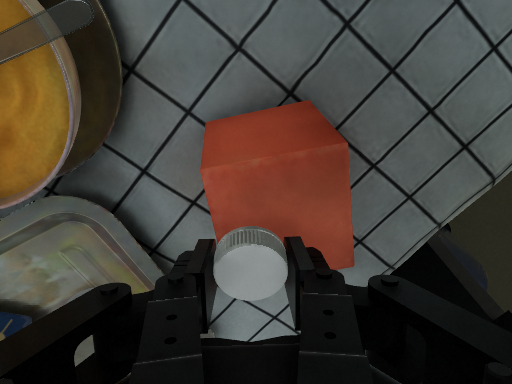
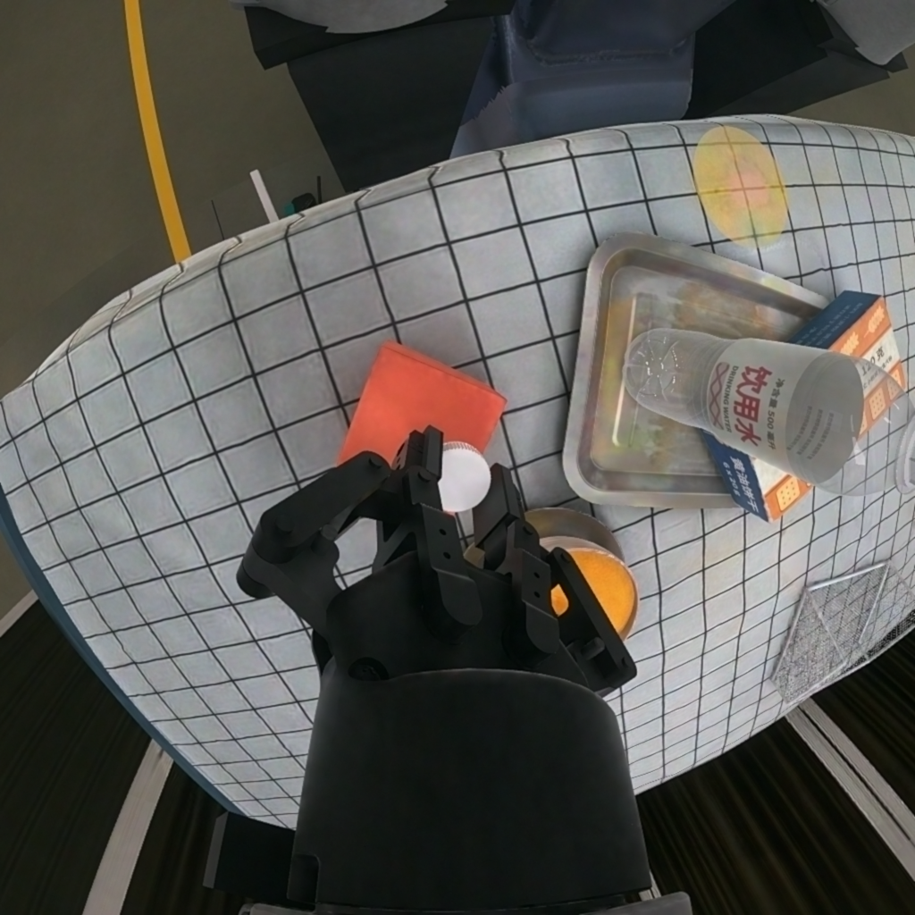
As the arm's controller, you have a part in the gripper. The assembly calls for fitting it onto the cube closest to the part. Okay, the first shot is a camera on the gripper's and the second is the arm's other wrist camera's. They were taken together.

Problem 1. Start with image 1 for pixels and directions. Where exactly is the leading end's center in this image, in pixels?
(250, 254)

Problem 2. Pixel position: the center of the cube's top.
(284, 222)

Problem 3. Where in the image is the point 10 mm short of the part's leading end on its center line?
(250, 270)

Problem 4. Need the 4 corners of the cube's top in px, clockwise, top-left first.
(198, 168), (351, 141), (355, 267), (228, 289)

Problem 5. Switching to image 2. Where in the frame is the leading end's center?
(453, 472)

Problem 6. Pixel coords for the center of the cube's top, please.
(417, 438)

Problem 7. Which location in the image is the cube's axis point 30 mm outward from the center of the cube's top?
(419, 457)

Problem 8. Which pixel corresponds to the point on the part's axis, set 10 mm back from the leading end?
(456, 480)

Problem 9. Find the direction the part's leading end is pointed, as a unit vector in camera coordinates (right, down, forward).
[-0.16, -0.32, 0.93]

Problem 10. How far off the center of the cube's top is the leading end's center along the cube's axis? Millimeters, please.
23.4 mm

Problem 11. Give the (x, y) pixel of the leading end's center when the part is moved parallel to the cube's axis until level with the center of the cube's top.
(448, 456)

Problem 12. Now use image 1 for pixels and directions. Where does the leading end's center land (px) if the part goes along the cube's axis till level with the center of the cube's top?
(246, 224)

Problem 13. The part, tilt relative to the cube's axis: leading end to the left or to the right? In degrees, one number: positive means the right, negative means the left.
3

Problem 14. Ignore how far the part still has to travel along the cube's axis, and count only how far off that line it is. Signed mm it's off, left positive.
17.6 mm

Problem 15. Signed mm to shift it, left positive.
-17.6 mm

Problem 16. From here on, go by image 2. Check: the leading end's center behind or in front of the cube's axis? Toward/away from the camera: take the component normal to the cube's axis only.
behind

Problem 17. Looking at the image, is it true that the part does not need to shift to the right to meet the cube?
Yes

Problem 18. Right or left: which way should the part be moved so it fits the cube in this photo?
left
